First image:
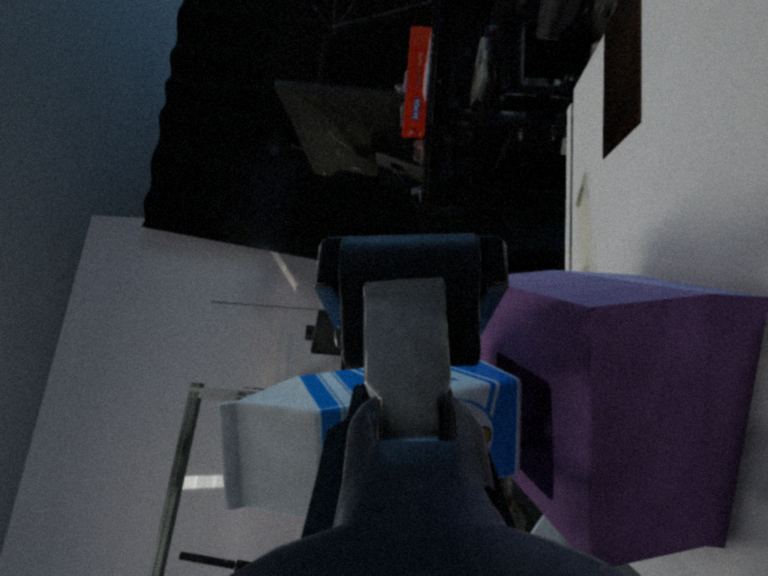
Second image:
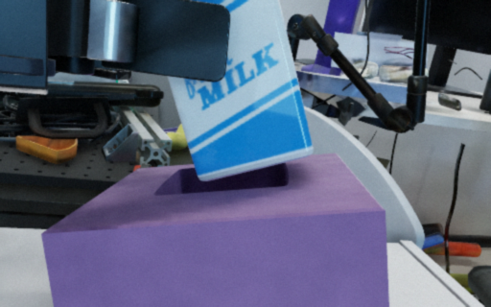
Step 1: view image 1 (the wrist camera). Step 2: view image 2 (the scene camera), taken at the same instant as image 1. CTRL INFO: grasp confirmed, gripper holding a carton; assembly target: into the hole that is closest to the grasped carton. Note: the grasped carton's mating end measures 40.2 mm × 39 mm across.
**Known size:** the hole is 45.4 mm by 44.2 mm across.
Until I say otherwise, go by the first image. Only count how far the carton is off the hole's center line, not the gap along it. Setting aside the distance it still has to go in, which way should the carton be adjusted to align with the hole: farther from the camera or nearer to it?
Nearer
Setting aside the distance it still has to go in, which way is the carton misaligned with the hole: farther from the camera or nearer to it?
Farther
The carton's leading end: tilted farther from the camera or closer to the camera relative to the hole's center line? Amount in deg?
farther, 9.8°
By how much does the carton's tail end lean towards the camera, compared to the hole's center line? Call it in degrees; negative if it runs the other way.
9.8
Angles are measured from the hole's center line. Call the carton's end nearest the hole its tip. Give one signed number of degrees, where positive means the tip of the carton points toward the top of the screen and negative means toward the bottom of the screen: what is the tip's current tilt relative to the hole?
1.7
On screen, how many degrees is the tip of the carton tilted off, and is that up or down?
1.7°, up
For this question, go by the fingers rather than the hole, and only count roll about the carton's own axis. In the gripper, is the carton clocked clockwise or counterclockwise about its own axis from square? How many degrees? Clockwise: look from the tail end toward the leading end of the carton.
clockwise, 5.5°
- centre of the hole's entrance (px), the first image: (521, 420)
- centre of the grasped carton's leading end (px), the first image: (494, 408)
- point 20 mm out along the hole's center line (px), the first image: (473, 427)
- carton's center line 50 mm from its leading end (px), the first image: (380, 429)
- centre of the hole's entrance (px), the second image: (226, 176)
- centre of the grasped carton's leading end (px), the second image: (258, 157)
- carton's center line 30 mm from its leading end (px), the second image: (236, 76)
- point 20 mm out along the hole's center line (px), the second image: (220, 121)
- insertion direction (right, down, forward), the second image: [0.09, 0.98, 0.16]
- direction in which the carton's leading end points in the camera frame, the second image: [0.26, 0.95, 0.19]
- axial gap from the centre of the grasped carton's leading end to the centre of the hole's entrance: 6.1 mm
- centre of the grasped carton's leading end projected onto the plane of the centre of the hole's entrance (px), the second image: (259, 173)
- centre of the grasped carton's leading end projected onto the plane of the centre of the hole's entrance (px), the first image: (507, 406)
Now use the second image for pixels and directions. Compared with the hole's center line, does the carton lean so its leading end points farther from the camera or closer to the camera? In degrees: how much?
farther, 1.8°
